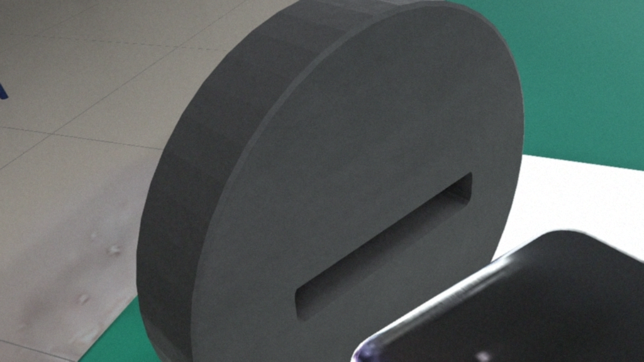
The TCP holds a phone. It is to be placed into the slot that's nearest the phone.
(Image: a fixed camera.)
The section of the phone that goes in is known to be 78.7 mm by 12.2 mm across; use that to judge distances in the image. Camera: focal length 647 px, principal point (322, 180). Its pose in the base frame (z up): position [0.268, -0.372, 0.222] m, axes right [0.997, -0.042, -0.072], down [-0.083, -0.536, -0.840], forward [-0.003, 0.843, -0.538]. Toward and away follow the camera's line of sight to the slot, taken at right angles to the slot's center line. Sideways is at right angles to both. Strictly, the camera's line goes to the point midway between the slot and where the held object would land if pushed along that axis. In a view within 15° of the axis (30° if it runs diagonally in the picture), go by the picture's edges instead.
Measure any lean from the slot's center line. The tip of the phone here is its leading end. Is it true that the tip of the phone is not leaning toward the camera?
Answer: Yes
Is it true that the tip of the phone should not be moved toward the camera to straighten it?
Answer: No
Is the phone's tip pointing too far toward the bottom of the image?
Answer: No
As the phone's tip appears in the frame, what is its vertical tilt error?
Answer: Tip tilted up
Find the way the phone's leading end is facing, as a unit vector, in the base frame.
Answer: [-0.55, 0.84, -0.02]
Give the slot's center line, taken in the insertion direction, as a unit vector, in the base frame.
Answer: [-0.65, 0.76, 0.00]
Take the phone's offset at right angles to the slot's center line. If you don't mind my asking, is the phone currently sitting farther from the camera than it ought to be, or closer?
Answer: closer
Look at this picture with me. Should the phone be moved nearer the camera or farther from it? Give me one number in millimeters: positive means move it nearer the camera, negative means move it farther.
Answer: -18.4 mm
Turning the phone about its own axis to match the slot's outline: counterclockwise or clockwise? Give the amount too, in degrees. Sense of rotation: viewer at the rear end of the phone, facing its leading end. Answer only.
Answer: 0 degrees
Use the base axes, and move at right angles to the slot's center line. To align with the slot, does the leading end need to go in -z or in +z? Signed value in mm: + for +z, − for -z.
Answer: -10.5
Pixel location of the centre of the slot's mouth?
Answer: (393, 241)
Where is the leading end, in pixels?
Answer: (457, 296)
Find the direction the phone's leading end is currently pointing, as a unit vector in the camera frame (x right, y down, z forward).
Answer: [-0.58, -0.39, 0.72]
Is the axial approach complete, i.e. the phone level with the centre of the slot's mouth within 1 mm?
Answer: no
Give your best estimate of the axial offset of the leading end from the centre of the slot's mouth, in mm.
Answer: 35.4 mm
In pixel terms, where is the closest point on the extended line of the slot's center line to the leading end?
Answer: (491, 294)
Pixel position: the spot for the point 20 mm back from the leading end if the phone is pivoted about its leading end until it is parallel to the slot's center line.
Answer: (528, 336)
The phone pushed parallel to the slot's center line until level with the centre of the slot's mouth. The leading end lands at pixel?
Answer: (355, 238)
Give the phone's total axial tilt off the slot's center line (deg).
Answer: 7 degrees
